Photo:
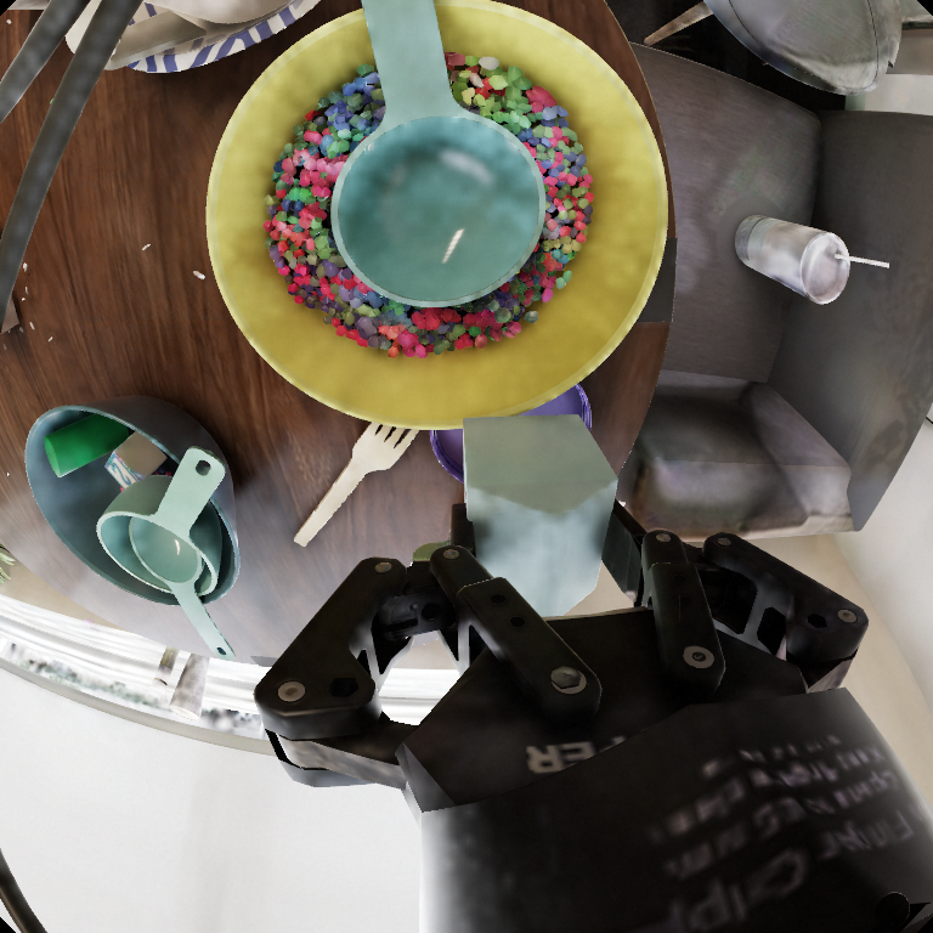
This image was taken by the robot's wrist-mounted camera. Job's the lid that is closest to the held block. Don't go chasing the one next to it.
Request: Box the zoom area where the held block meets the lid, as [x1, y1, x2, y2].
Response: [270, 110, 840, 680]
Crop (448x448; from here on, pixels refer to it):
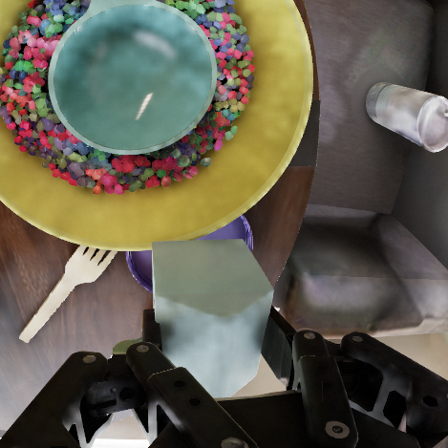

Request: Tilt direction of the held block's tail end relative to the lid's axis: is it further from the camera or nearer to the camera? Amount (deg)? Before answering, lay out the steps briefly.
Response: If it were straight, the held block would be seen about 38° from end-on
It's seen about 31° from end-on
Its tail end leans 38 - 31 = 7° nearer to the camera, so its leading end points further from the camera
Final answer: 7° nearer

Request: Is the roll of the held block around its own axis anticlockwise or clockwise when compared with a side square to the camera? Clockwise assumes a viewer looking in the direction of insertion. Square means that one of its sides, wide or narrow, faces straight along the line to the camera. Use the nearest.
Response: Clockwise

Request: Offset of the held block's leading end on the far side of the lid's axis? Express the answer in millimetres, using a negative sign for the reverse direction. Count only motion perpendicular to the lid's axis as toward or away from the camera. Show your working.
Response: Leading end at (196, 280), lid at (190, 252)
Gap along the axis ≈ 54.5 mm
Pushed straight in, it lands at (186, 233)
Its miss has a component of 19.6 px nearer to the camera
Scale that way ≈ 1.18 px/mm
Offset = 19.6 / 1.18 = 16.6 mm
Final answer: -16.6

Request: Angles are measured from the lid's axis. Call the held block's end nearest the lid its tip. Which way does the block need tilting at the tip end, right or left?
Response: Right

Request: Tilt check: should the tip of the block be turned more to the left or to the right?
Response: right

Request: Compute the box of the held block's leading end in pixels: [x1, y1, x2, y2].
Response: [151, 238, 243, 318]

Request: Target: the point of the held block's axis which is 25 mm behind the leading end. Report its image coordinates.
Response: (203, 304)

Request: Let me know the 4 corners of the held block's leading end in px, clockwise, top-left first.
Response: (151, 240), (243, 238), (234, 314), (153, 318)

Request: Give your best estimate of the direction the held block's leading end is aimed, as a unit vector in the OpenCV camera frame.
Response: [-0.04, -0.49, 0.87]

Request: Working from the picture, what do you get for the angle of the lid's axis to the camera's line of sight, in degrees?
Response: 34

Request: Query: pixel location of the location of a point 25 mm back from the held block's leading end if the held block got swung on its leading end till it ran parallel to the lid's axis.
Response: (202, 309)

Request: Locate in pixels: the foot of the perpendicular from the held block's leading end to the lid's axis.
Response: (200, 301)
